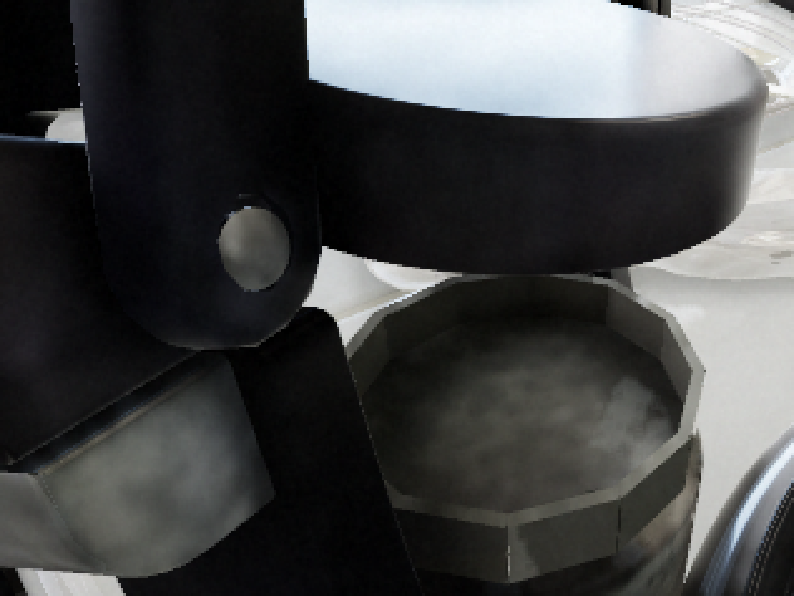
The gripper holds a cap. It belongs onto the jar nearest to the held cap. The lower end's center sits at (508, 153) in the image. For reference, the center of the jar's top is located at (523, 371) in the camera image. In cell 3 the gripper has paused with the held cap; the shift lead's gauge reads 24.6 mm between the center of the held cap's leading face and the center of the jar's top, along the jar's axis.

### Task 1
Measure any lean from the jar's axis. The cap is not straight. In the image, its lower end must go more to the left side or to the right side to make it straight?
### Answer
right
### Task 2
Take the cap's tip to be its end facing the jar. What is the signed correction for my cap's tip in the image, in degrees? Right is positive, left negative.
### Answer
3°
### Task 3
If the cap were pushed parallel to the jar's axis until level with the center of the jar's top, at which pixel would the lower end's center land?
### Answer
(512, 359)
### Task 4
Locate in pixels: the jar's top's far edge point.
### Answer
(521, 267)
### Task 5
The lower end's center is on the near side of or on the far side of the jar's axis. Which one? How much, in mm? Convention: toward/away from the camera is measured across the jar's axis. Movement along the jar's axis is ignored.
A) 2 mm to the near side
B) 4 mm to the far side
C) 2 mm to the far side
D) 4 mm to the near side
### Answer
C
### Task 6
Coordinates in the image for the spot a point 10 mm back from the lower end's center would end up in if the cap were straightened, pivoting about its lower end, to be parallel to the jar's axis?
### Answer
(506, 47)
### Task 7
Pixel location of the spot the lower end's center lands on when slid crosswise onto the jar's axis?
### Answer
(521, 163)
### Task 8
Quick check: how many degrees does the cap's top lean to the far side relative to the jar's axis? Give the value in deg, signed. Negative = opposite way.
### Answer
5
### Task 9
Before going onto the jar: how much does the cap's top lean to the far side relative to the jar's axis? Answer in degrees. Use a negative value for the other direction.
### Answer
5
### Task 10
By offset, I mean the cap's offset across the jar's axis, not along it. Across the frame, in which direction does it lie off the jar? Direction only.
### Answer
left
